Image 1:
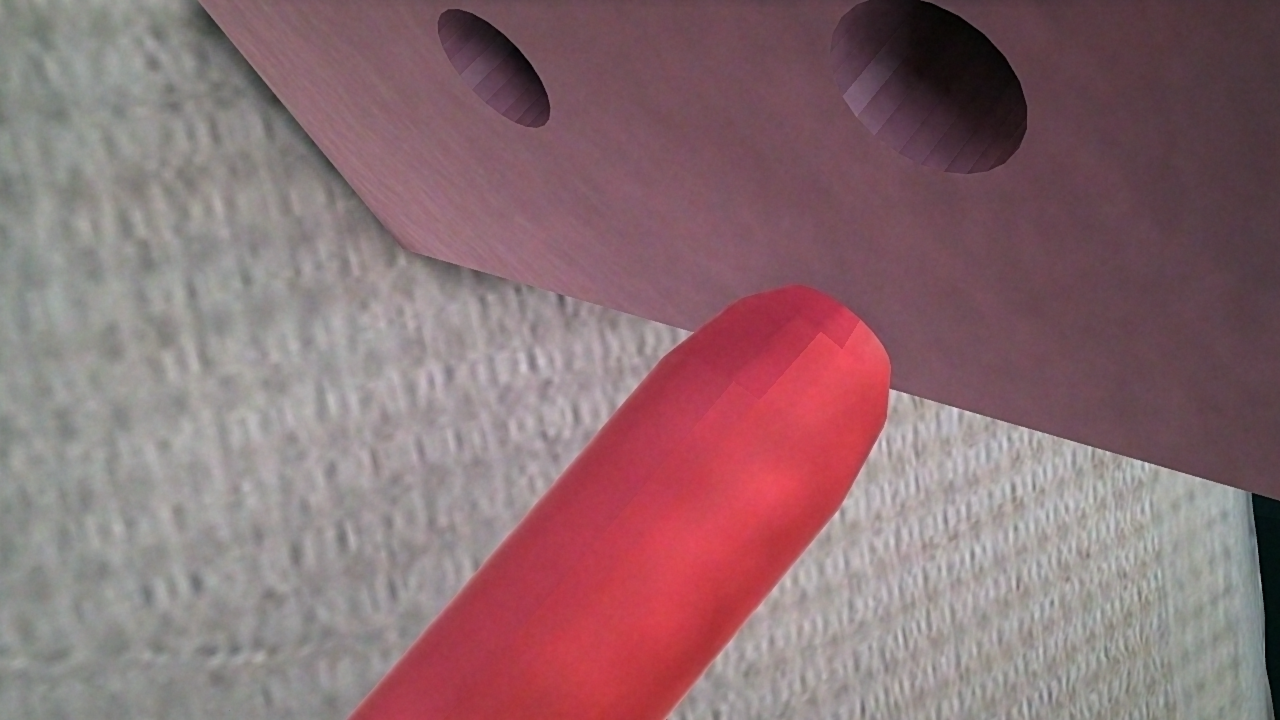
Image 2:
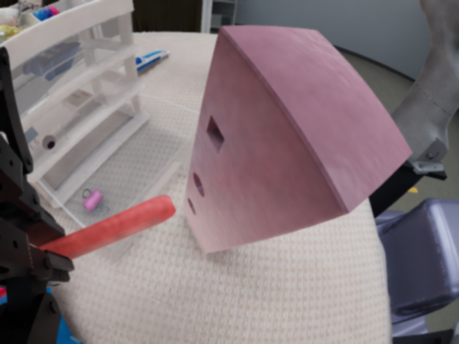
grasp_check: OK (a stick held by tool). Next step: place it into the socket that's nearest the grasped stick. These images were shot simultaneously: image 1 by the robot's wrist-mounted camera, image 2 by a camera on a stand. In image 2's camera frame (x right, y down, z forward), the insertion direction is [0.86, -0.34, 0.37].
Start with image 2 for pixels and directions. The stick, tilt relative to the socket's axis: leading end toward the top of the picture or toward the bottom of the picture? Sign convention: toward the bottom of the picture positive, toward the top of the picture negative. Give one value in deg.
-1
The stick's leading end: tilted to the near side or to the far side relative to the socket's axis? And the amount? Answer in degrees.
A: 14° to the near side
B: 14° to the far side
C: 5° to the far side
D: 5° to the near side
D
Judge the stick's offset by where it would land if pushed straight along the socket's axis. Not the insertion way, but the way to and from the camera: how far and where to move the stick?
3 mm farther from the camera
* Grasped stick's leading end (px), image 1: (835, 333)
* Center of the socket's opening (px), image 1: (924, 90)
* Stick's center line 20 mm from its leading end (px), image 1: (638, 557)
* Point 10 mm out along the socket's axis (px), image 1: (848, 185)
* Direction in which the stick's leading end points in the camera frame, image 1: [0.66, -0.70, 0.27]
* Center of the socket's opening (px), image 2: (198, 184)
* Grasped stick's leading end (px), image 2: (173, 203)
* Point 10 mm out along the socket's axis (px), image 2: (182, 190)
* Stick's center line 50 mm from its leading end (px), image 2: (94, 235)
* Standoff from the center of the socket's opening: 18 mm
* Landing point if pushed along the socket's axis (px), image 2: (202, 191)
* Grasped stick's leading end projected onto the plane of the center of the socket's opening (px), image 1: (971, 151)
